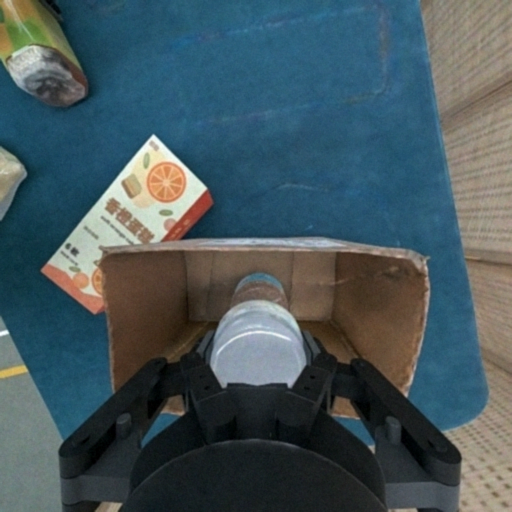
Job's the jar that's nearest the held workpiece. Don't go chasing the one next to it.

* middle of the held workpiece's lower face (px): (258, 339)
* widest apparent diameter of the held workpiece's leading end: 84 px
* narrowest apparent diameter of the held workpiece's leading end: 77 px
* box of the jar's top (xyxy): [231, 288, 286, 340]
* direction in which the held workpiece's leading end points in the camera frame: [0.01, -0.16, 0.99]
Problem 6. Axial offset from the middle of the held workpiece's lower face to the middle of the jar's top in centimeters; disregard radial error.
Unclear from this far: probably 4.40 to 6.80 cm. A closer look would settle it.
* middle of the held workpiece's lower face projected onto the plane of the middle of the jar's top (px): (258, 312)
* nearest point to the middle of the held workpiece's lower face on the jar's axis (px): (258, 342)
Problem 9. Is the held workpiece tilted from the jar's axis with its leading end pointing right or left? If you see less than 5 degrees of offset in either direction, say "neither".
neither
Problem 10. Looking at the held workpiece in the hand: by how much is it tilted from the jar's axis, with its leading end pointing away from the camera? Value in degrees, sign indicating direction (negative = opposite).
-1.2
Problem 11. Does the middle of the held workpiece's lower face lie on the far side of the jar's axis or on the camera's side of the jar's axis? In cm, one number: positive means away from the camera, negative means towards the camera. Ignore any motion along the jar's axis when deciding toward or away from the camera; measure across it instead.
-0.25
